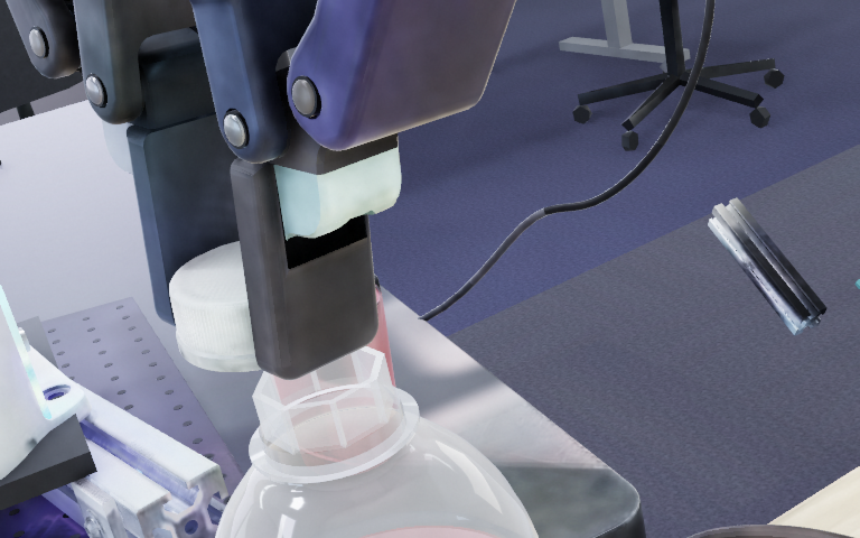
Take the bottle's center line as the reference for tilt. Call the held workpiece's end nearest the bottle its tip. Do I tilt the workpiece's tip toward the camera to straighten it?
Yes.
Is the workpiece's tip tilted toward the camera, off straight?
No.
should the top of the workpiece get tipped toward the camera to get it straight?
no
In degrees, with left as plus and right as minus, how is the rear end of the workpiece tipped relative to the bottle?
-4°
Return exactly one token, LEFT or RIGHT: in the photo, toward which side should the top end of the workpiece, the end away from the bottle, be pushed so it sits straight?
LEFT
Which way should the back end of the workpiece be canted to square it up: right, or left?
It should be canted left.
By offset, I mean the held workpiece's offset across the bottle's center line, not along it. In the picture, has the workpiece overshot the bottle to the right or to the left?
It has overshot to the left.
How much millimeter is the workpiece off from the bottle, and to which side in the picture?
8 mm to the left
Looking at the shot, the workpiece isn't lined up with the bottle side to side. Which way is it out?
Left
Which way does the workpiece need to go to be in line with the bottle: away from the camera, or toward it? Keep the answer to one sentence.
It needs to go toward the camera.
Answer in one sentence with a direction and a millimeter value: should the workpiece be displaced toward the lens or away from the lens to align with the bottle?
It should be displaced 11 mm toward the lens.
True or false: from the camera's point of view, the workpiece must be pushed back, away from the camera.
False
